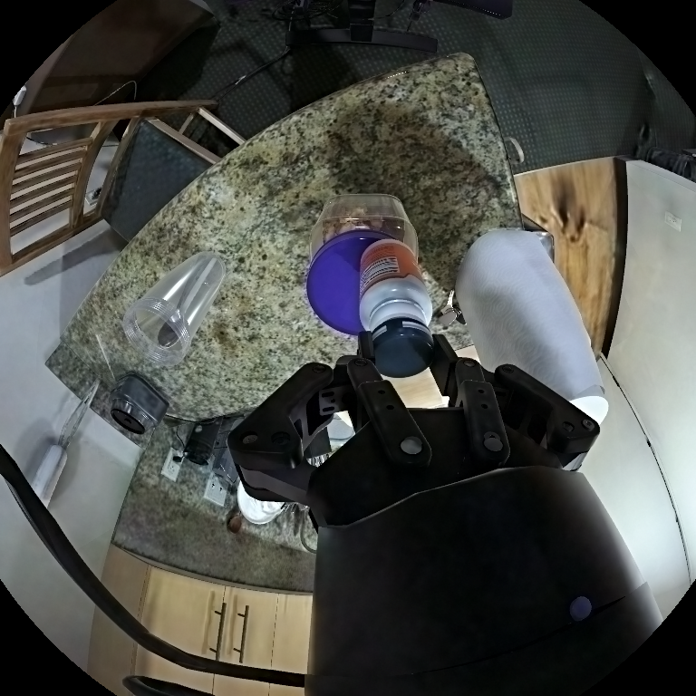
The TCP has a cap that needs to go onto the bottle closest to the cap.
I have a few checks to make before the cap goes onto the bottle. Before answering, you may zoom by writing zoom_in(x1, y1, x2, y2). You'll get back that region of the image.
zoom_in(350, 260, 470, 380)
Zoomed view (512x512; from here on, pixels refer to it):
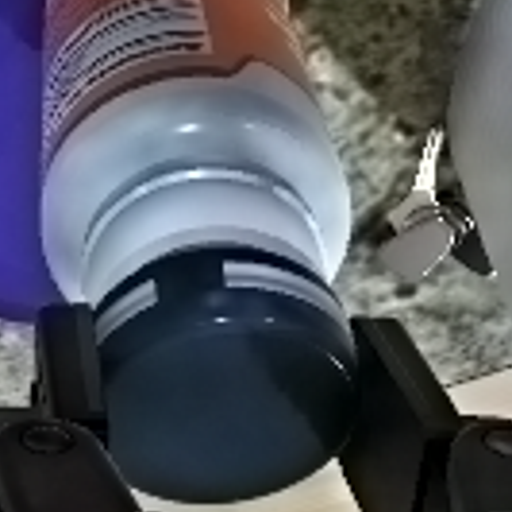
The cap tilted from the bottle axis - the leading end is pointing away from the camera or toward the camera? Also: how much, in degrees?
5 deg toward
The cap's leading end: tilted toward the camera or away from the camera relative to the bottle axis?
toward
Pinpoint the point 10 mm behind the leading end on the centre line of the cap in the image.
(222, 401)
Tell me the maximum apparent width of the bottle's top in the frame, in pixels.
249
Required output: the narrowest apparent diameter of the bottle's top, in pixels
190
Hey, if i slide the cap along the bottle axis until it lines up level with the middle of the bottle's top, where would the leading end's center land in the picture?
(211, 328)
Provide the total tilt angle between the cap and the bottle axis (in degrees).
5
